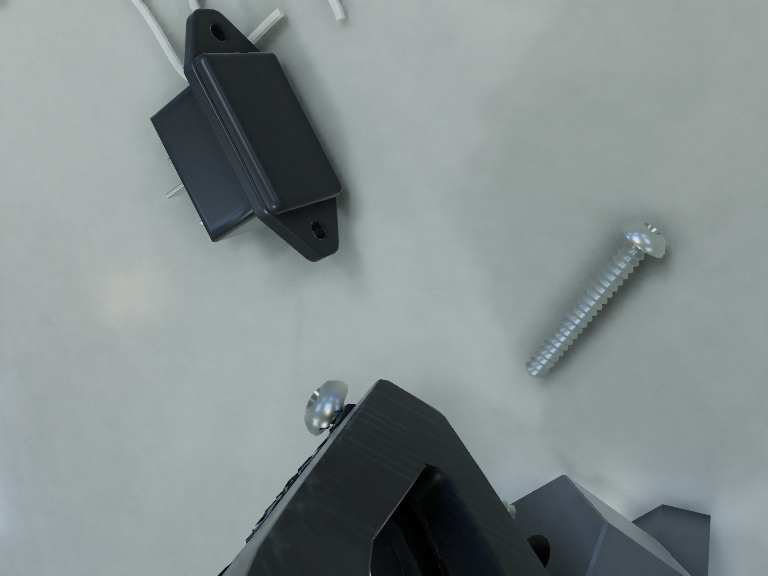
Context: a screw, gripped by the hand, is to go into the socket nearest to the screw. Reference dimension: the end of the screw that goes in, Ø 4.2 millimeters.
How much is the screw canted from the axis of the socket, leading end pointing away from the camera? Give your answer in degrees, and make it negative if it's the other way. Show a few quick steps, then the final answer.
Leading end at (511, 521)
30 mm back along its center line: (336, 413)
If it were straight, that would be at (346, 411)
The difference has a component of 7.8 px away from the camera
At about 2.79 px/mm, that's 7.8 / 2.79 = 2.8 mm
Its rear end leans asin(2.8 / 30) = 5° that way, so its leading end points toward the camera
So: -5
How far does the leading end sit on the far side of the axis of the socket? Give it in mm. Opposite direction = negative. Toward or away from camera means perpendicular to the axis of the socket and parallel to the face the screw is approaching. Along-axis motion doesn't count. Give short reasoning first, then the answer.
Leading end at (511, 521), socket at (530, 558)
Gap along the axis ≈ 8.6 mm
Pushed straight in, it lands at (553, 550)
Its miss has a component of 15.6 px toward the camera
Scale that way ≈ 4.43 px/mm
Offset = 15.6 / 4.43 = 3.5 mm
So: -3.5
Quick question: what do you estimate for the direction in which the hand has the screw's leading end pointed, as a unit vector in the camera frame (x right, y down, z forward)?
[0.80, 0.54, 0.24]
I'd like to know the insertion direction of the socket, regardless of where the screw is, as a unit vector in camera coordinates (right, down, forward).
[0.76, 0.57, 0.32]
